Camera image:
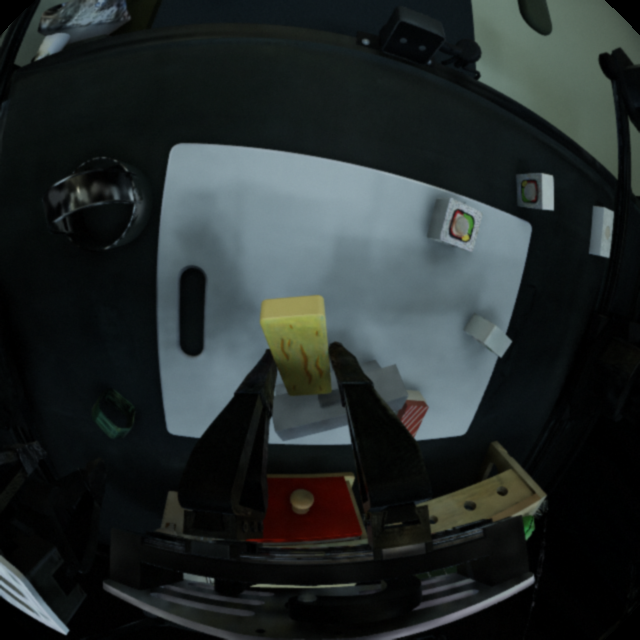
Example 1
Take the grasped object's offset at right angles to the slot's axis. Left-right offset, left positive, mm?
16.4 mm
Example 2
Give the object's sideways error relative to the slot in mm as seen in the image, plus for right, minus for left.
-16.4 mm
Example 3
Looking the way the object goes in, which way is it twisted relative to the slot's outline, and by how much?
Clockwise, 11°
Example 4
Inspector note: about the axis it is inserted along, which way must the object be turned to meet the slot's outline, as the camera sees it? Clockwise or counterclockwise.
counterclockwise
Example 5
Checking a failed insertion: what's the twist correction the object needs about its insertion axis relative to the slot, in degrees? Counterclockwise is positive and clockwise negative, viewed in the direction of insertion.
11°
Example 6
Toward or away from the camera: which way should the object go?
Away from the camera
